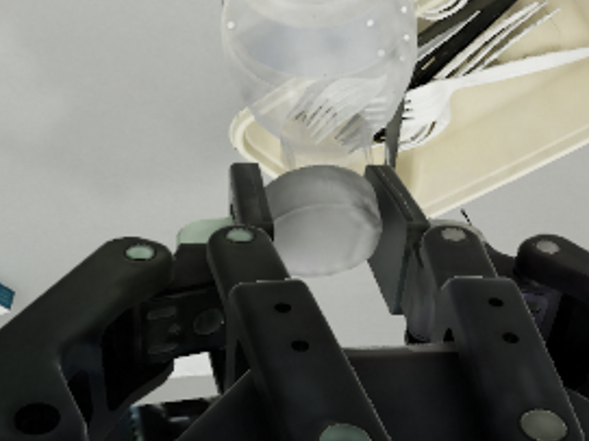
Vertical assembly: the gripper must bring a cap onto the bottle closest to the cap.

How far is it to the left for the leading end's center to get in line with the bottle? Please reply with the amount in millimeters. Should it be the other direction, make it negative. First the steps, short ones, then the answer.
Leading end at (314,204), bottle at (327,164)
Gap along the axis ≈ 14.6 mm
Pushed straight on, it lands at (313,158)
Its miss has a component of 14.1 px to the left
Scale that way ≈ 3.89 px/mm
Offset = 14.1 / 3.89 = 3.6 mm
Answer: -3.6

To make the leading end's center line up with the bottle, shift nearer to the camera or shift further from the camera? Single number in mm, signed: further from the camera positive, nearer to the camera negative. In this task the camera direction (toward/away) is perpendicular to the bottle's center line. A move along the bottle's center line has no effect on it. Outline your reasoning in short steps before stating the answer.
Leading end at (314,204), bottle at (327,164)
Gap along the axis ≈ 14.6 mm
Pushed straight on, it lands at (313,158)
Its miss has a component of 7.2 px nearer to the camera
Scale that way ≈ 2.53 px/mm
Offset = 7.2 / 2.53 = 2.8 mm
Answer: 2.8
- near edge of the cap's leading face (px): (312,163)
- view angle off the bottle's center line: 50°
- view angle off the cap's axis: 52°
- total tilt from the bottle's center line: 6°
